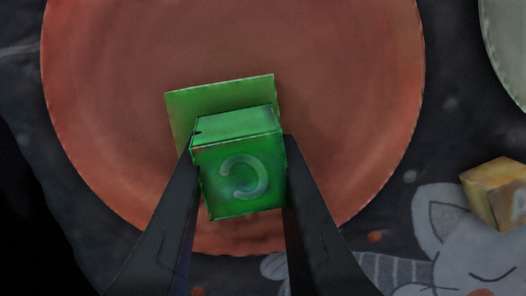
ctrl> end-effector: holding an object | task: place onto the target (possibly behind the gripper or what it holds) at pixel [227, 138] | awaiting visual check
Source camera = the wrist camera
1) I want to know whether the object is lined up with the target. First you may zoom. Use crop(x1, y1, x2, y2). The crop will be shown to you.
crop(130, 50, 370, 290)
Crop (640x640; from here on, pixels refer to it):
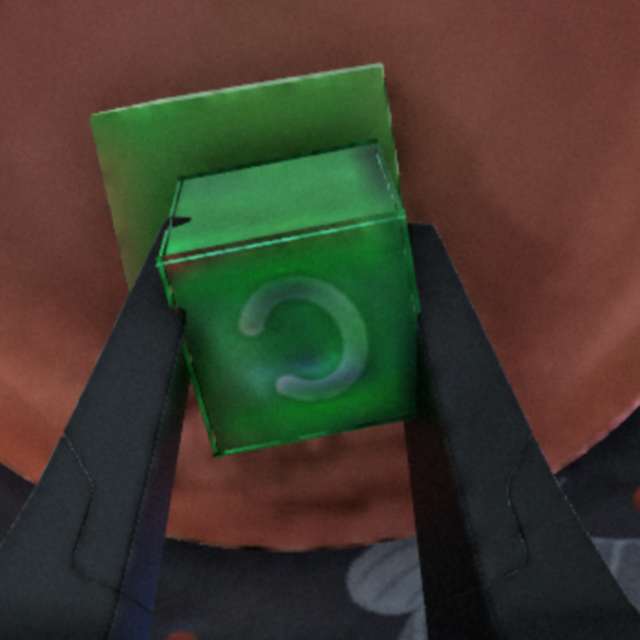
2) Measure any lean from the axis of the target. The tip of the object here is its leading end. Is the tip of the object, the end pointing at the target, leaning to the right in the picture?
No
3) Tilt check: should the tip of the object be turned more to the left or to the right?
right
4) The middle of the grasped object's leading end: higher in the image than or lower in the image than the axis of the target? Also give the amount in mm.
0 mm
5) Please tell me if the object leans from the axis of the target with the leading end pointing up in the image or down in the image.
Up
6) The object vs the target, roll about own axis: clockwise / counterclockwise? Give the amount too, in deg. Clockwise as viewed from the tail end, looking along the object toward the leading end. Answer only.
Counterclockwise, 1 degree
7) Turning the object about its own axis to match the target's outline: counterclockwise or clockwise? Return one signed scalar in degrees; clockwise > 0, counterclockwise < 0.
1
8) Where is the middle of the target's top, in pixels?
(261, 236)
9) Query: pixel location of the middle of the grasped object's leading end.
(296, 245)
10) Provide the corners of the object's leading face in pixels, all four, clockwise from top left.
(177, 174), (376, 136), (405, 310), (223, 345)
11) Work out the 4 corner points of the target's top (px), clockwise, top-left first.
(85, 114), (383, 65), (425, 350), (150, 390)
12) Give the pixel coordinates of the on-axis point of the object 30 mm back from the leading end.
(304, 335)
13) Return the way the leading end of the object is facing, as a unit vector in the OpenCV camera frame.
[-0.09, -0.42, 0.90]
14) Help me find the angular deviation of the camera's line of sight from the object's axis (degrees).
24 degrees
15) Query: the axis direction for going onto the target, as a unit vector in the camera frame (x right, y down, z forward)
[0.02, -0.26, 0.97]
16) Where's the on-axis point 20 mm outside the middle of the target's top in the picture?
(245, 267)
